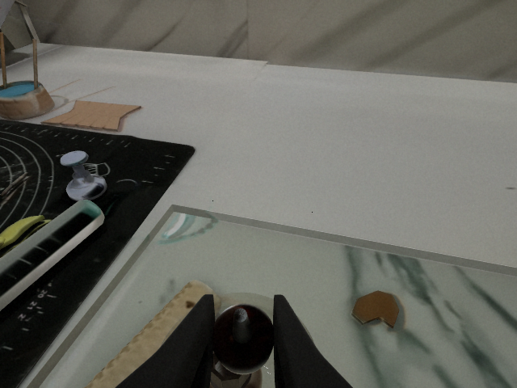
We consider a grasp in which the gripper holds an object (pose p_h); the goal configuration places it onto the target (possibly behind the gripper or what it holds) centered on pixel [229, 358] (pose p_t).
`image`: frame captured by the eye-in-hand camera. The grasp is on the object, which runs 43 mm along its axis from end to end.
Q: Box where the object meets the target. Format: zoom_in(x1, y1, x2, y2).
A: zoom_in(140, 128, 400, 388)
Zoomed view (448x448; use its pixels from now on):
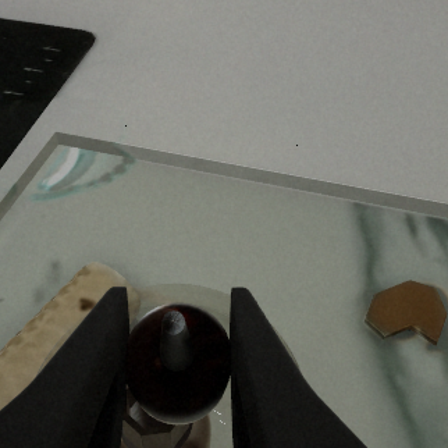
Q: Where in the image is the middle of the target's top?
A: (154, 397)
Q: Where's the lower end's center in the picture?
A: (179, 369)
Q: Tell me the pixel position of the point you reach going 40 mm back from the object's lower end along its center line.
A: (173, 325)
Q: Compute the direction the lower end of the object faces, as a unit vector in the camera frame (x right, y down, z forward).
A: [-0.02, 0.55, 0.83]
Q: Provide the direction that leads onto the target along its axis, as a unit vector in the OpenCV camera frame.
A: [-0.01, 0.77, 0.64]
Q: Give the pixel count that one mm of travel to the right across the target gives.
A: 4.6
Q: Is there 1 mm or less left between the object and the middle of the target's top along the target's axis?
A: No
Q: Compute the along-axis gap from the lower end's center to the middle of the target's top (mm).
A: 12 mm
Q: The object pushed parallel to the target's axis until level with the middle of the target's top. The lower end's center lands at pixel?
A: (180, 394)
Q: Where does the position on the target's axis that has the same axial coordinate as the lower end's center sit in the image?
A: (151, 373)
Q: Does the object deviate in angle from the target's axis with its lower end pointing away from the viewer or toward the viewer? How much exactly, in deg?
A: Away, 17°
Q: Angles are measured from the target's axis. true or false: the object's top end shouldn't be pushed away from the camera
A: false
